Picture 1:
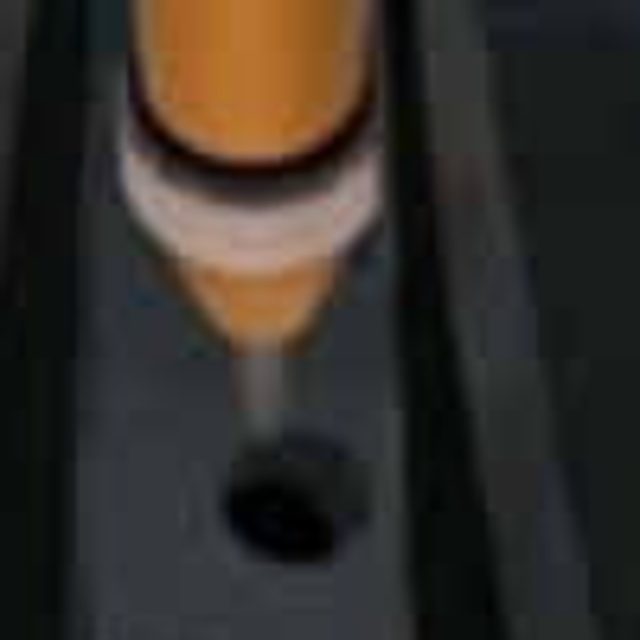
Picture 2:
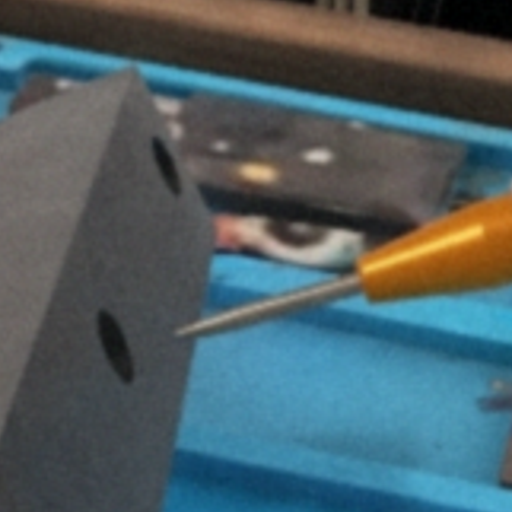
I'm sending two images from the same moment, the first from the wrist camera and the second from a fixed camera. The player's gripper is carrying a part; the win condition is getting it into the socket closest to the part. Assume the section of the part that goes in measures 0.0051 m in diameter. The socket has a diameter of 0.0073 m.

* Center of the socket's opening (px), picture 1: (297, 496)
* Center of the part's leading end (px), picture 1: (265, 430)
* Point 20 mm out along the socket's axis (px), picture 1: (337, 438)
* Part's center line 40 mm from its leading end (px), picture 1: (253, 102)
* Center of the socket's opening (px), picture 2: (115, 346)
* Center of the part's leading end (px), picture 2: (175, 336)
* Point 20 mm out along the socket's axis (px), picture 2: (315, 267)
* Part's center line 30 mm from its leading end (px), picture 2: (484, 246)
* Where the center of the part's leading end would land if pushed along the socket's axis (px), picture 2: (129, 354)
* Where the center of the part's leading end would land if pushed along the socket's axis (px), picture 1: (257, 444)
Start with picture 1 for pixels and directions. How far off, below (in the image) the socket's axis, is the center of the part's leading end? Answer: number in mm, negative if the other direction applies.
-2.8
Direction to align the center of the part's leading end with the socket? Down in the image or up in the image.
Down
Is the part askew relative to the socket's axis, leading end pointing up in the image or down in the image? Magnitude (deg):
Down, 10.3 degrees
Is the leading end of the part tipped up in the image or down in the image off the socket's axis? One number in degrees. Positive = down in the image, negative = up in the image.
10.3
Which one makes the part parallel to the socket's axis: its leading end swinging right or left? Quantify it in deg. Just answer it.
Left, 5.0 degrees
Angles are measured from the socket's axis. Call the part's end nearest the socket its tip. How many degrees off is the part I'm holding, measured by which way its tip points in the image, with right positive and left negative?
5.0°
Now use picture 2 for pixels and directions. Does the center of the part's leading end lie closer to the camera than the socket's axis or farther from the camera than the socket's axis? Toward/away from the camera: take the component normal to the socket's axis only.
Farther
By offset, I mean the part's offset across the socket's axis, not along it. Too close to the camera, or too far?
Too far.
